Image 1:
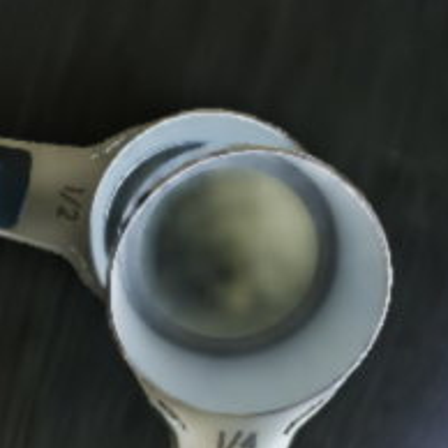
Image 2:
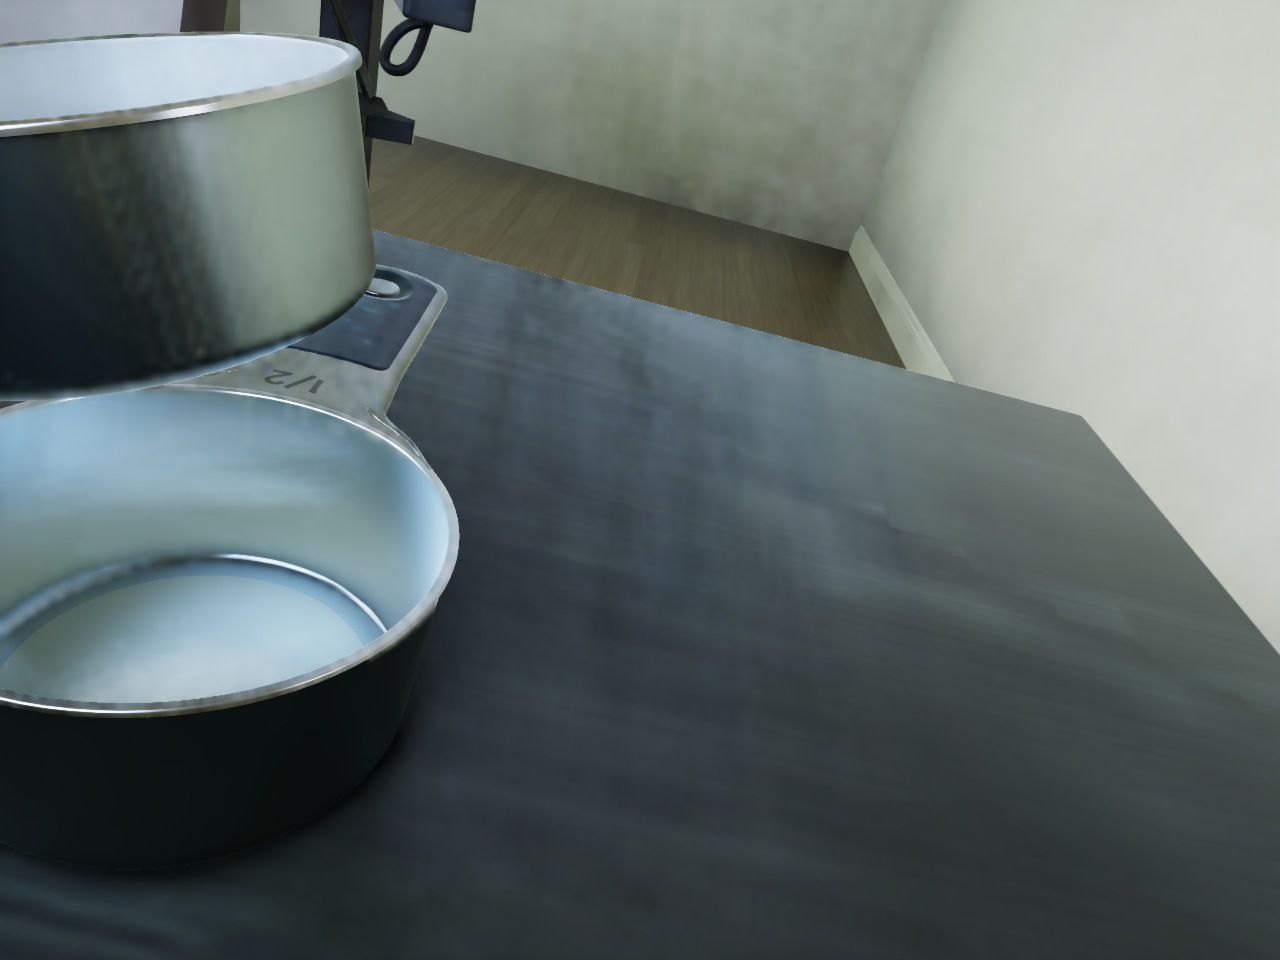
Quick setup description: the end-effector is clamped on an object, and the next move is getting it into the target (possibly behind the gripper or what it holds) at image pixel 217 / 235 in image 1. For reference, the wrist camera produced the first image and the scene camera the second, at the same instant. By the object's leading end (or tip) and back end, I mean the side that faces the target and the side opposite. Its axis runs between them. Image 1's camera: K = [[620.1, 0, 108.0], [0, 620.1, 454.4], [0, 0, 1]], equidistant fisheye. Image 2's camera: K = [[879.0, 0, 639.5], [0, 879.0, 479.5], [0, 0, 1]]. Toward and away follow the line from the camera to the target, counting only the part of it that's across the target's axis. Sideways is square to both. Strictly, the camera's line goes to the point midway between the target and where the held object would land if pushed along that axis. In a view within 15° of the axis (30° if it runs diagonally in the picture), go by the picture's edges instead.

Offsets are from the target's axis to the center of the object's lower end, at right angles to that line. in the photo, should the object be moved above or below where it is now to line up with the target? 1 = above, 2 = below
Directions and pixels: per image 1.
1

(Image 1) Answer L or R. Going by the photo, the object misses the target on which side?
L

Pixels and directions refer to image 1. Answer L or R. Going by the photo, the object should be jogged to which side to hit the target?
R

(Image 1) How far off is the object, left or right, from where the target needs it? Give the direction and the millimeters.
2.3 mm left

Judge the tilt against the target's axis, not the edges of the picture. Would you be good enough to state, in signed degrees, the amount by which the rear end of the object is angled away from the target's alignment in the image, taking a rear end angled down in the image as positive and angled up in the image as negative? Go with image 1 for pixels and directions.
+15°
